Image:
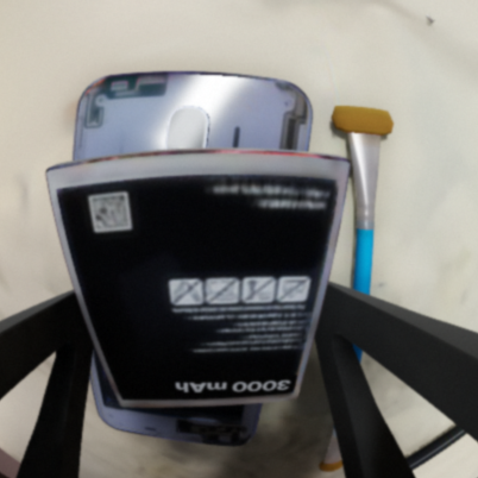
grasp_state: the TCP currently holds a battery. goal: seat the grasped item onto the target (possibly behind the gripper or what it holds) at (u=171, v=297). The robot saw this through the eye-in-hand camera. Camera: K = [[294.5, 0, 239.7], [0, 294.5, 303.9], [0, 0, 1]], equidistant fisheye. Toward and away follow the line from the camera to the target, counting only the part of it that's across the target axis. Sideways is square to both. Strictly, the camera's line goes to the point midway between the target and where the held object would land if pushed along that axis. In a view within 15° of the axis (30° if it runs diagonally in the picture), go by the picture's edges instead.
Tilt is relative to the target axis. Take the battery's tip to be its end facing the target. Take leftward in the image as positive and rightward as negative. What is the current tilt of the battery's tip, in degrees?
11°
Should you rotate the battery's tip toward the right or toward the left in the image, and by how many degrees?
Toward the right, 11°
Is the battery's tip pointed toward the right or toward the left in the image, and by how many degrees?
Toward the left, 11°
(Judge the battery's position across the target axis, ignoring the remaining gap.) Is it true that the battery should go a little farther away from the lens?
Yes
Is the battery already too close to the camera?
Yes
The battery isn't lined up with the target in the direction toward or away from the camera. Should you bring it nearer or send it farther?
Farther
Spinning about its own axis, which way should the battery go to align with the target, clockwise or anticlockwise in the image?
It should go clockwise.
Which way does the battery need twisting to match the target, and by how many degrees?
Clockwise, 5°
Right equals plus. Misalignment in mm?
9.2 mm
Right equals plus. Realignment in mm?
-9.2 mm
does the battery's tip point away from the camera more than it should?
no
